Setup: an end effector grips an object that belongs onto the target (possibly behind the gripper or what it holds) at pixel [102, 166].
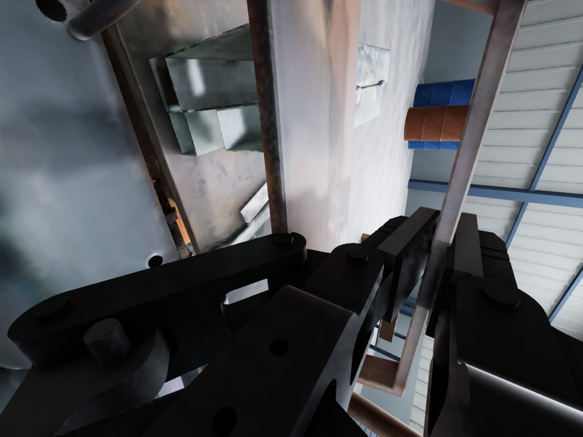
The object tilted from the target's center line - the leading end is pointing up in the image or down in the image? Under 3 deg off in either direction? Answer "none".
none
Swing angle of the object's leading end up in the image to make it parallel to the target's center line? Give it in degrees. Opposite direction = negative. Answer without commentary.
-0.9
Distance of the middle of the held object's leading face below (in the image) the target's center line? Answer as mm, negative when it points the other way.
5.1
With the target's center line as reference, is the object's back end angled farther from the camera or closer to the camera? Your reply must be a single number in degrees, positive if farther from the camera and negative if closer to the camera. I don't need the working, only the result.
-0.6
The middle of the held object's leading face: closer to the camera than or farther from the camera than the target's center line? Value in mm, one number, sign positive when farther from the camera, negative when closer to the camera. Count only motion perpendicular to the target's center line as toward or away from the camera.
13.8
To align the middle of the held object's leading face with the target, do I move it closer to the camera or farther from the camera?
closer
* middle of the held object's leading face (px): (127, 177)
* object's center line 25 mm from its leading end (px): (141, 181)
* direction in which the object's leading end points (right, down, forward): [-0.82, -0.21, 0.53]
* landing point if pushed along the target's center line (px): (121, 176)
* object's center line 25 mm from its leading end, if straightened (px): (142, 181)
